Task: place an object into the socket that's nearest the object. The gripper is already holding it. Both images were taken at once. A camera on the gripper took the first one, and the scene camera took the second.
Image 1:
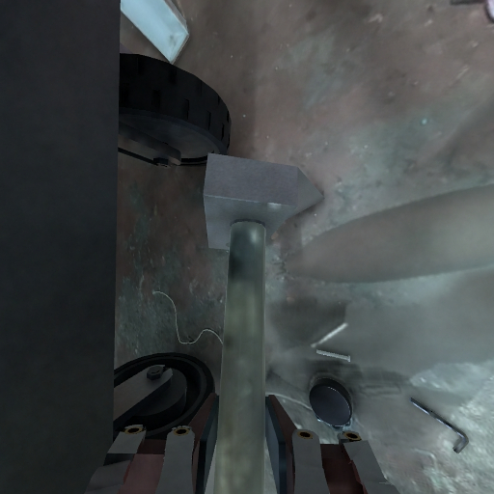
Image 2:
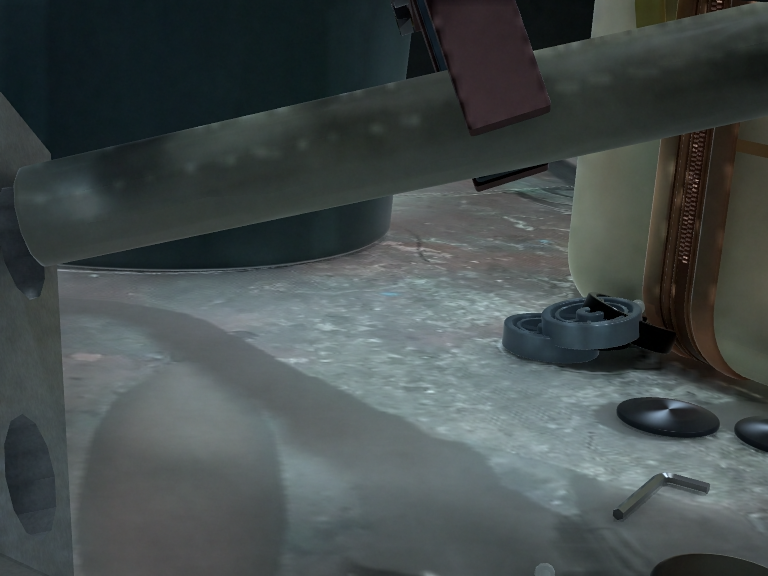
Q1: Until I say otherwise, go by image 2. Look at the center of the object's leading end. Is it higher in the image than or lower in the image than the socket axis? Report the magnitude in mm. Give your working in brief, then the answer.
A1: Leading end at (31, 217), socket at (21, 242)
Gap along the axis ≈ 3.5 mm
Pushed straight in, it lands at (19, 220)
Its miss has a component of 22.4 px toward the top of the picture
Scale that way ≈ 3.76 px/mm
Offset = 22.4 / 3.76 = 6.0 mm
Answer: 6.0 mm higher
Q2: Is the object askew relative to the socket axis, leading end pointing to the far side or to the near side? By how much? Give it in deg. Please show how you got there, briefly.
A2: Leading end at (31, 217)
50 mm back along its center line: (211, 178)
If it were straight, that would be at (211, 178)
The difference has a component of 0.1 px to the near side
At about 0.74 px/mm, that's 0.1 / 0.74 = 0.1 mm
Its back end leans asin(0.1 / 50) = 0° that way
Answer: 0°
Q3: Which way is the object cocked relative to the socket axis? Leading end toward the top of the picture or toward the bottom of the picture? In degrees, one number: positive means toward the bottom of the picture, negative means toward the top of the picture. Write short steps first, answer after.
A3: Leading end at (31, 217)
50 mm back along its center line: (211, 178)
If it were straight, that would be at (211, 178)
The difference has a component of 0.0 px toward the bottom of the picture
At about 3.8 px/mm, that's 0.0 / 3.8 = 0.0 mm
Its back end leans asin(0.0 / 50) = 0° that way
Answer: 0
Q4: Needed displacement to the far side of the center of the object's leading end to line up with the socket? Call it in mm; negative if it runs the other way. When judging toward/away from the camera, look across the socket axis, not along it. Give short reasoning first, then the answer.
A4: Image 2: leading end at (31, 217), socket at (21, 242)
Image 1: leading end at (248, 227), socket at (248, 225)
Let g be the gap along the axis, d the offset away from image 2's camera, and s the offset downward in image 2
s ≈ -6.0 mm
In image 2 it looks 4.1 mm out along the axis: 0.94 g + 0.34 d = 4.1
In image 1 it looks 0.0 mm across the axis (right is positive): 0.92 d + 0.38 s = 0.0
Solving: g = 3.5 mm, d = 2.5 mm
Answer: -2.5
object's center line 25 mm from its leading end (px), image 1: (246, 257)
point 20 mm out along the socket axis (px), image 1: (246, 249)
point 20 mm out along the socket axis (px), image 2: (93, 227)
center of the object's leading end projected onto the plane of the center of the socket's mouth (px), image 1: (248, 223)
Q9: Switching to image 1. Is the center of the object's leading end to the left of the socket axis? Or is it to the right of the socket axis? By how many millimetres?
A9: 0.0 mm
